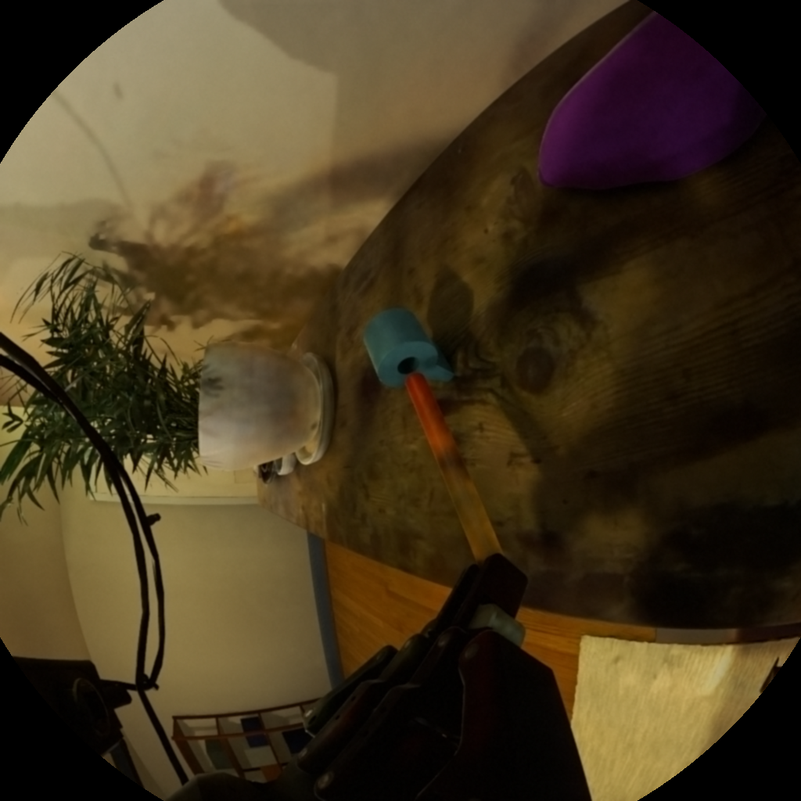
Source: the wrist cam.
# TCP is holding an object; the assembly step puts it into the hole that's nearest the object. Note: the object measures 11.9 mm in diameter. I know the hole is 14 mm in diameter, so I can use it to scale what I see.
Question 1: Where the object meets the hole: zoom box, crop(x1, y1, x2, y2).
crop(350, 340, 450, 440)
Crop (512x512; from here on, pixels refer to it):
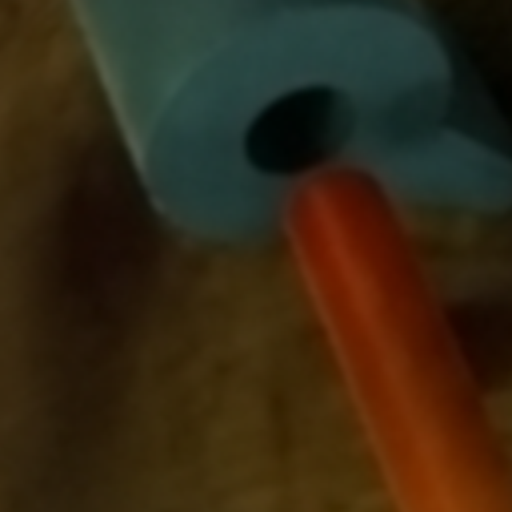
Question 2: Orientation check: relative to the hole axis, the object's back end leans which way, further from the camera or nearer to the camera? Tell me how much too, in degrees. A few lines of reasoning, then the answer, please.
Leading end at (328, 191)
30 mm back along its center line: (419, 401)
If it were straight, that would be at (431, 400)
The difference has a component of 3.8 px nearer to the camera
At about 4.8 px/mm, that's 3.8 / 4.8 = 0.8 mm
Its back end leans asin(0.8 / 30) = 2° that way, so its leading end points further from the camera
Answer: Nearer, 2°
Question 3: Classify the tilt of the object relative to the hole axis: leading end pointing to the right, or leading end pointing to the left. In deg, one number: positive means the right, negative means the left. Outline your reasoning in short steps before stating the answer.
Leading end at (328, 191)
30 mm back along its center line: (419, 401)
If it were straight, that would be at (431, 400)
The difference has a component of 11.0 px to the left
At about 9.71 px/mm, that's 11.0 / 9.71 = 1.1 mm
Its back end leans asin(1.1 / 30) = 2° that way, so its leading end points to the right
Answer: +2
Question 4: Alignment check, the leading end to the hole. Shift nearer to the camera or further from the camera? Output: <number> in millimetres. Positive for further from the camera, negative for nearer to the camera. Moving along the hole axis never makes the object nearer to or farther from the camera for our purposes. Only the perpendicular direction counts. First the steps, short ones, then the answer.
Leading end at (328, 191), hole at (301, 131)
Gap along the axis ≈ 7.1 mm
Pushed straight in, it lands at (307, 148)
Its miss has a component of 17.6 px further from the camera
Scale that way ≈ 5.55 px/mm
Offset = 17.6 / 5.55 = 3.2 mm
Answer: -3.2
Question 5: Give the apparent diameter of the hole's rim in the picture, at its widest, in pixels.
122 px
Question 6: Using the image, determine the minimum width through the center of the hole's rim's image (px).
79 px
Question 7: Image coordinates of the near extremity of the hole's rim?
(283, 94)
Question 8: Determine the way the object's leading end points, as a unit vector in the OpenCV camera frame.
[-0.29, -0.76, 0.59]
